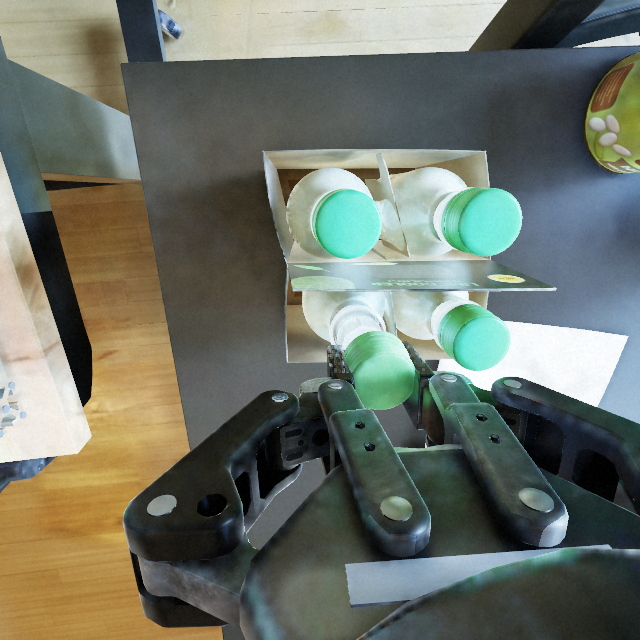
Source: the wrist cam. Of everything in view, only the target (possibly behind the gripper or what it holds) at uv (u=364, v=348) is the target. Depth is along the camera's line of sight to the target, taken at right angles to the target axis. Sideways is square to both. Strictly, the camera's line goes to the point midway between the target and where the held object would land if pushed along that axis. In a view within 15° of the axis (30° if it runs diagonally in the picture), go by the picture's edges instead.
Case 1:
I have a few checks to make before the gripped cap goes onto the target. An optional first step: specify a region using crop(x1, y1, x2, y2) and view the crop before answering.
crop(310, 310, 420, 420)
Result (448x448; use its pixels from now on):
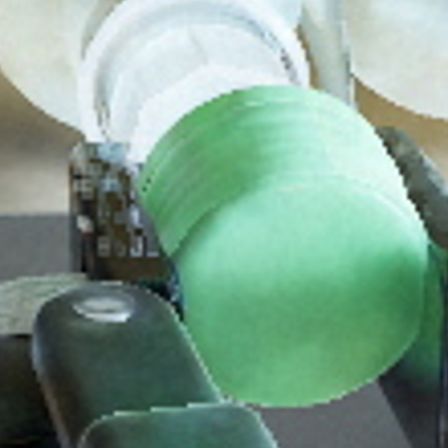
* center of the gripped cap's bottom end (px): (262,200)
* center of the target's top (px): (223,157)
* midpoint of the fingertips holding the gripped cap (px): (236,221)
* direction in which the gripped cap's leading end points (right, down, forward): [-0.07, -0.41, 0.91]
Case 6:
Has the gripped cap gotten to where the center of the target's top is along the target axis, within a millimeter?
no
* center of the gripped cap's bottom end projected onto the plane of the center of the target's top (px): (250,176)
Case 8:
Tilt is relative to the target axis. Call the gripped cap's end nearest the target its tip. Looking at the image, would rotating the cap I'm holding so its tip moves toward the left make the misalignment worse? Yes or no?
No
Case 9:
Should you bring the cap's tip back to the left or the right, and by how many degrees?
The left, 3°
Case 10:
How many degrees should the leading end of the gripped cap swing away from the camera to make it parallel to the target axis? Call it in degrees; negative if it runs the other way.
6
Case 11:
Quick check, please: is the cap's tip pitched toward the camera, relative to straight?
Yes
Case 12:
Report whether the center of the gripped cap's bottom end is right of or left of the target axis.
right
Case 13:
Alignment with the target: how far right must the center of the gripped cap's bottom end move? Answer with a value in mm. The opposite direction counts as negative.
-1.6
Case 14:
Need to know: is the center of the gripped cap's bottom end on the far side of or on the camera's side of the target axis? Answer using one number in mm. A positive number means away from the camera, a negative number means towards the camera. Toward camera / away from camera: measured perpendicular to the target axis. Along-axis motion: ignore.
3.2
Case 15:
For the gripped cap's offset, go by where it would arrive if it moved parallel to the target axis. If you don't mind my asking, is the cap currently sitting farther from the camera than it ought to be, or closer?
farther
